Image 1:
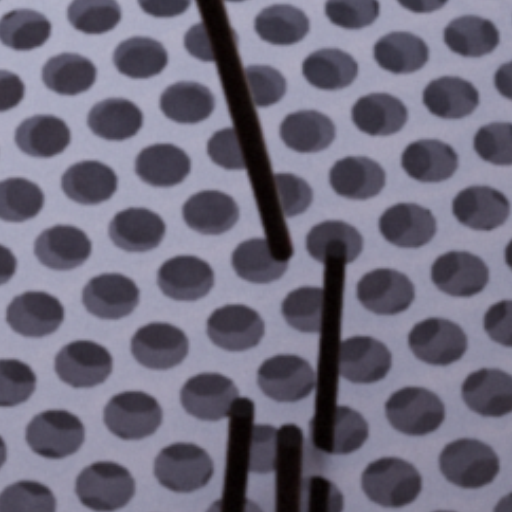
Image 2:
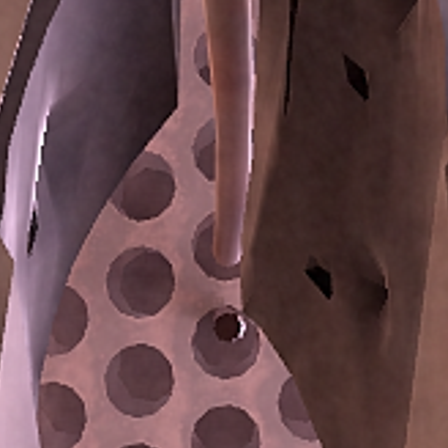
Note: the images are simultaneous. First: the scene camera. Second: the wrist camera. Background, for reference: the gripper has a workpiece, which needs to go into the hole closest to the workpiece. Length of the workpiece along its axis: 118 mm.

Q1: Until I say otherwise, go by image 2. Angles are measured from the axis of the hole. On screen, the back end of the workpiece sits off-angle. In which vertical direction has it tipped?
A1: Up
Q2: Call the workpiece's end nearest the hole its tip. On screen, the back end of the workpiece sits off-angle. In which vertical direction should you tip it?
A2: Down
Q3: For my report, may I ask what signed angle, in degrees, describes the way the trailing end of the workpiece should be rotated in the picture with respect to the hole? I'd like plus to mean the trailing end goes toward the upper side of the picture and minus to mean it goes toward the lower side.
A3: -12.3°
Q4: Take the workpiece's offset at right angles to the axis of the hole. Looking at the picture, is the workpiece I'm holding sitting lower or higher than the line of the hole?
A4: lower
